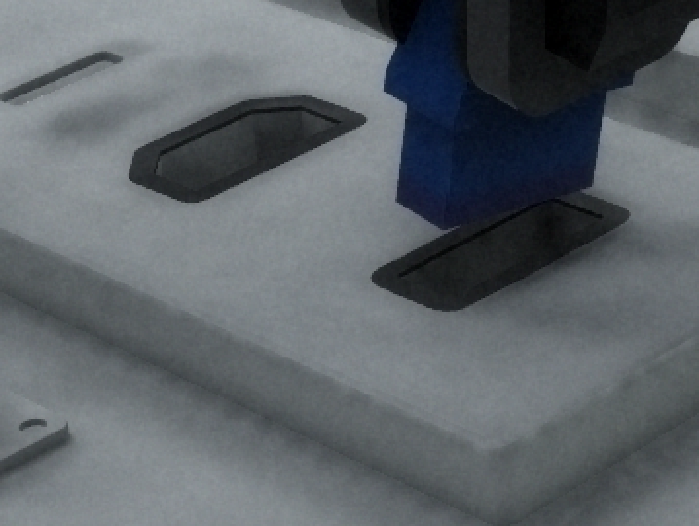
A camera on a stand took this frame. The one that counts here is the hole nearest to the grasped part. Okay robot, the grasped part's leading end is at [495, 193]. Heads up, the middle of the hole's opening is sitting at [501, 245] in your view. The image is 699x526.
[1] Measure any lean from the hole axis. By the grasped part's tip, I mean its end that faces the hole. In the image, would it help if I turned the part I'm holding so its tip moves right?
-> Yes
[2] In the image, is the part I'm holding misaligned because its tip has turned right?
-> No
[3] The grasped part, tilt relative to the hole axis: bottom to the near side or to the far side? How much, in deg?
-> 0.0 degrees
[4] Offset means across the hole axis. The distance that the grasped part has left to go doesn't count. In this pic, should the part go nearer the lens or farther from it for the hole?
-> Farther
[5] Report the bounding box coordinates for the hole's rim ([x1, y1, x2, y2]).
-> [393, 194, 606, 299]
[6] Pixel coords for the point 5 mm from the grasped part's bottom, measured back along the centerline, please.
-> [502, 142]
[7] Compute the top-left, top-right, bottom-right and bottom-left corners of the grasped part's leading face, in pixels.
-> [393, 201], [544, 158], [593, 186], [443, 231]
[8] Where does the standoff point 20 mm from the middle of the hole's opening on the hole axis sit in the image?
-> [481, 41]
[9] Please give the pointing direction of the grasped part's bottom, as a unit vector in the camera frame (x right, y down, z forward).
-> [-0.14, 0.90, 0.41]
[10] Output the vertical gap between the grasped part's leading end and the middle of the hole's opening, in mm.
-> 6
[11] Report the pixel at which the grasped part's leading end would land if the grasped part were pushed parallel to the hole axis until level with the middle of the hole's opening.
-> [501, 258]
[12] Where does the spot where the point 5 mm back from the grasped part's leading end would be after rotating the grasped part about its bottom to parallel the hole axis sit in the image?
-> [490, 142]
